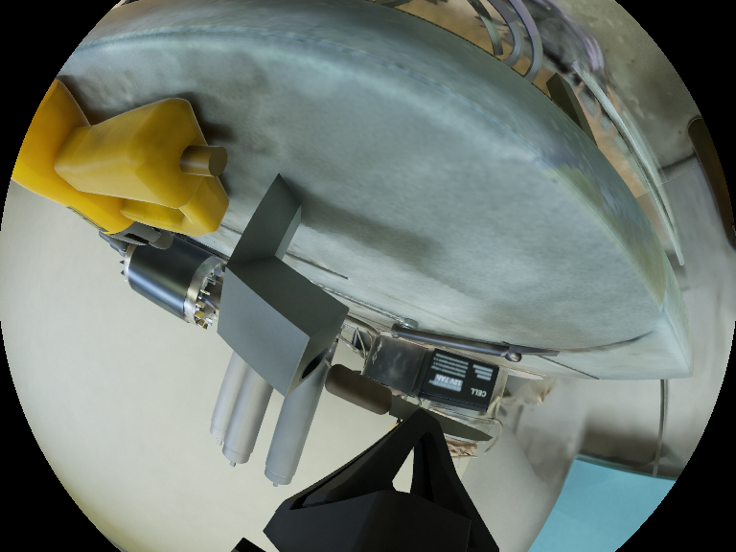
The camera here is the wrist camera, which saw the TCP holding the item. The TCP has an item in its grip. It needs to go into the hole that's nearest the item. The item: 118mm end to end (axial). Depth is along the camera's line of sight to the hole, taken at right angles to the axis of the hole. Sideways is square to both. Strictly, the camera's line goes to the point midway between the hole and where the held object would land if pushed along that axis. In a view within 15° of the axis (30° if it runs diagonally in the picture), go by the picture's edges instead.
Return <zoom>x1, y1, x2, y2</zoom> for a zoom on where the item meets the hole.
<zoom>260, 320, 410, 470</zoom>
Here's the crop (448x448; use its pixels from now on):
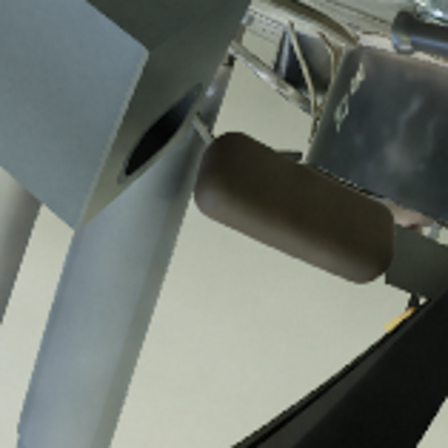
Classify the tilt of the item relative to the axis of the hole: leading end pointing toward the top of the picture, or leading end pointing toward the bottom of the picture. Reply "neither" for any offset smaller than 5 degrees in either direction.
Down
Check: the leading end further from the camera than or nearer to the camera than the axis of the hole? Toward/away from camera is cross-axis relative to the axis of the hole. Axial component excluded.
Further
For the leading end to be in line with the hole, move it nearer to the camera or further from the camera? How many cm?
Nearer, 0.32 cm
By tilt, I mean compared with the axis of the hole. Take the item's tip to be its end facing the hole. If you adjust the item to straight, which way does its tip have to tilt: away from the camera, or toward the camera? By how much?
Away from the camera, 22.5 degrees
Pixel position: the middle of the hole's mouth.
(161, 133)
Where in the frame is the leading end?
(203, 163)
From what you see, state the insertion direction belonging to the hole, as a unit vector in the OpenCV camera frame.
[-0.82, -0.52, 0.24]
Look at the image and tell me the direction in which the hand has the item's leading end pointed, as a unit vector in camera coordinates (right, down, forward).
[-0.83, -0.53, -0.18]
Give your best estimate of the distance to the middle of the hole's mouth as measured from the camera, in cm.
11.2 cm
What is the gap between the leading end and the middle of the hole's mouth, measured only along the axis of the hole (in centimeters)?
0.70 cm
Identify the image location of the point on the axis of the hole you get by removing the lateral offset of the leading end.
(199, 162)
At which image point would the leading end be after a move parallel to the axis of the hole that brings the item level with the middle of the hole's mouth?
(165, 135)
